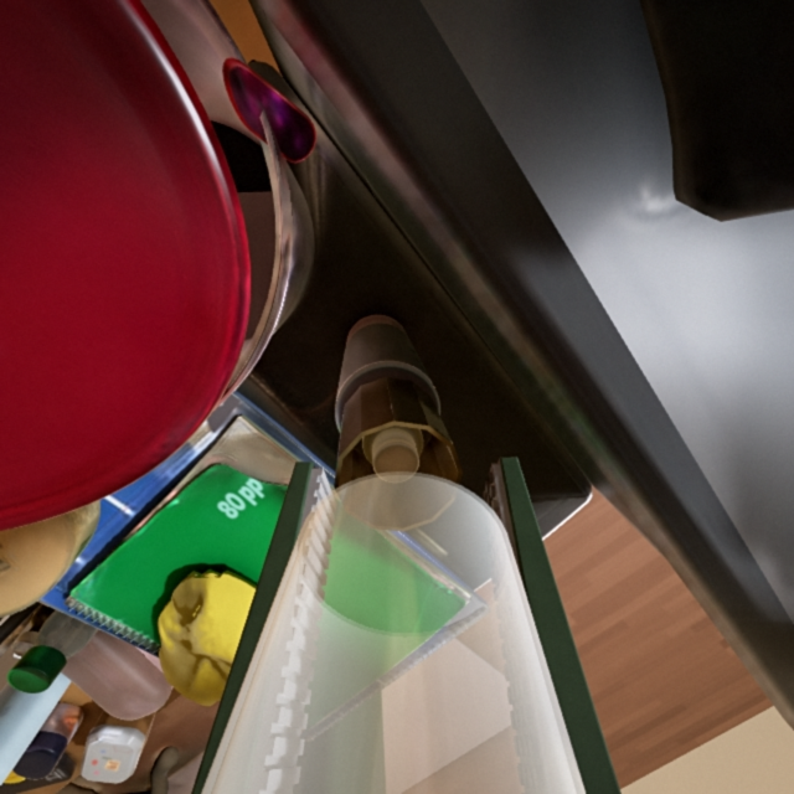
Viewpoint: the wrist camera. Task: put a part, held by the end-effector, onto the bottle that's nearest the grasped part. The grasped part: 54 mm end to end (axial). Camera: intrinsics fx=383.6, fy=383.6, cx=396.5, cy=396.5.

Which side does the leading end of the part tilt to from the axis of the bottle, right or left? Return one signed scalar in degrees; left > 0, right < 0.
-7
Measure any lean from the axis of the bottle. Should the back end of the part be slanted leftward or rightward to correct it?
It should be slanted rightward.
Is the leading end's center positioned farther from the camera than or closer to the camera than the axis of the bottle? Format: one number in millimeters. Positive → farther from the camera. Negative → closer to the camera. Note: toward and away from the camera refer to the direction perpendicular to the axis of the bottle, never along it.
-4.1
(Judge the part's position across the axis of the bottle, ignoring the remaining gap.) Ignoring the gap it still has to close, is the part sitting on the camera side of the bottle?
Yes
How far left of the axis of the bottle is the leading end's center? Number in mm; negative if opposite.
2.1
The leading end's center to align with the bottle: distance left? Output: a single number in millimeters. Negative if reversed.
-2.1
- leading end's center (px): (403, 561)
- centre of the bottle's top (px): (399, 480)
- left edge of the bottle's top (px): (335, 490)
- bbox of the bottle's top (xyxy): [334, 422, 461, 531]
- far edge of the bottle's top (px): (406, 531)
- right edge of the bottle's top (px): (462, 470)
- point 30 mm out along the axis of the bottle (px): (410, 548)
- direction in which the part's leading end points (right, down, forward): [0.04, -0.37, 0.93]
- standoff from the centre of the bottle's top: 38.0 mm
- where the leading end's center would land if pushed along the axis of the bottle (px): (390, 470)
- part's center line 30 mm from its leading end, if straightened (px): (423, 713)
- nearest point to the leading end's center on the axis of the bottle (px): (414, 574)
